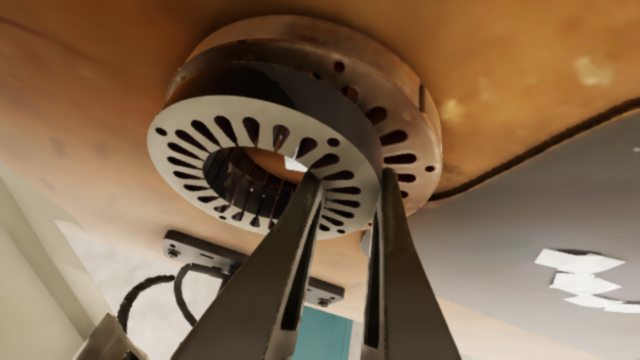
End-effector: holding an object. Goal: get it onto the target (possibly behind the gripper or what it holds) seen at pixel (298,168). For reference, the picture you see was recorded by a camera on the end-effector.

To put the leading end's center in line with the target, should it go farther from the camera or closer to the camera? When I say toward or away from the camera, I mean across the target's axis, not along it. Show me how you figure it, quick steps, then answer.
Leading end at x=276, y=155, target at x=298, y=168
Gap along the axis ≈ 9.7 mm
Pushed straight on, it lands at x=282, y=138
Its miss has a component of 22.9 px closer to the camera
Scale that way ≈ 1.34 px/mm
Offset = 22.9 / 1.34 = 17.1 mm
Answer: farther
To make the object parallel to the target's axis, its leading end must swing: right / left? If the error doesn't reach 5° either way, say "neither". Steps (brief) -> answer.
Leading end at x=276, y=155
10 mm back along its center line: x=270, y=174
If it were straight, that would be at x=269, y=173
The difference has a component of 0.6 px right
At about 2.55 px/mm, that's 0.6 / 2.55 = 0.2 mm
Its back end leans asin(0.2 / 10) = 1° that way, so its leading end points left
Answer: neither
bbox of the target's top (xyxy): [163, 38, 441, 232]
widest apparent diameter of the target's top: 288 px
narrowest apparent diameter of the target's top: 180 px
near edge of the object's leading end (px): x=299, y=69
